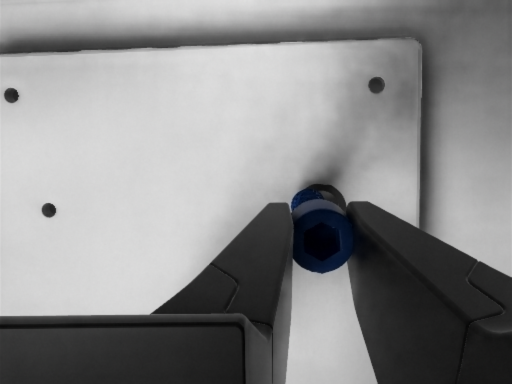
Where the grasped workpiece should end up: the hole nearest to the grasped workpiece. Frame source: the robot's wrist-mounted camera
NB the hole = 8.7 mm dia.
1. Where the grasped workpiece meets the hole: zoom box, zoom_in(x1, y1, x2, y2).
zoom_in(250, 140, 370, 260)
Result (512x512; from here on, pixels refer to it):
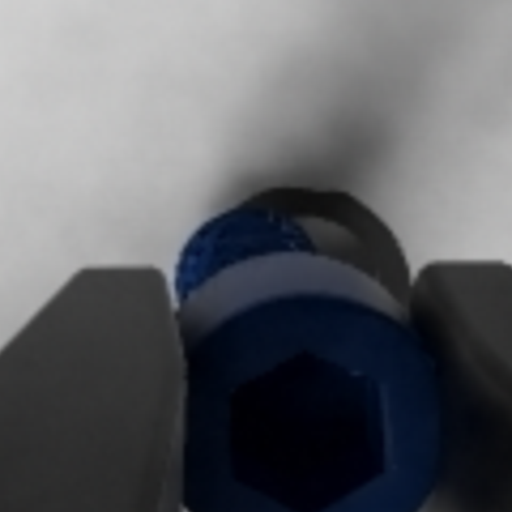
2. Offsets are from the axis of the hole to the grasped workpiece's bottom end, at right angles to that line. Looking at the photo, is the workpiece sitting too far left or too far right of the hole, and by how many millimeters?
Too far left, 3 mm
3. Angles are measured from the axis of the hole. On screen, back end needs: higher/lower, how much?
Higher, 5.4°
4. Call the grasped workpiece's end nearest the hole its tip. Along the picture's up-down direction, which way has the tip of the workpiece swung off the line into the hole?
Upward
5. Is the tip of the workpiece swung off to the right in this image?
No.
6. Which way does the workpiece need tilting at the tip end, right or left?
Right
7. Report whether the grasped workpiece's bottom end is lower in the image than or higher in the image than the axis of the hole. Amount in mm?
Higher, 1 mm
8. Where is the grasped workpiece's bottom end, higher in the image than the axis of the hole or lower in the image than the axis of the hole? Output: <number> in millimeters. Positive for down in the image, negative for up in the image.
-1
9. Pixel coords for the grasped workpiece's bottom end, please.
(247, 277)
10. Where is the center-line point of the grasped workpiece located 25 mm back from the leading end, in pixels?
(298, 413)
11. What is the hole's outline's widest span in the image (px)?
156 px
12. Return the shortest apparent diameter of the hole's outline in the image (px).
151 px
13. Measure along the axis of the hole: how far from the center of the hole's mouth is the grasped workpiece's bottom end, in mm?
Can't tell exactly from nearly end-on: probably 0 to 9 mm. A look from the side would help.
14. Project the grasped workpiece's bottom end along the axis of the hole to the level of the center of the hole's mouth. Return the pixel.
(248, 267)
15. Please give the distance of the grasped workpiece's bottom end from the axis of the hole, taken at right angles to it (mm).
3 mm
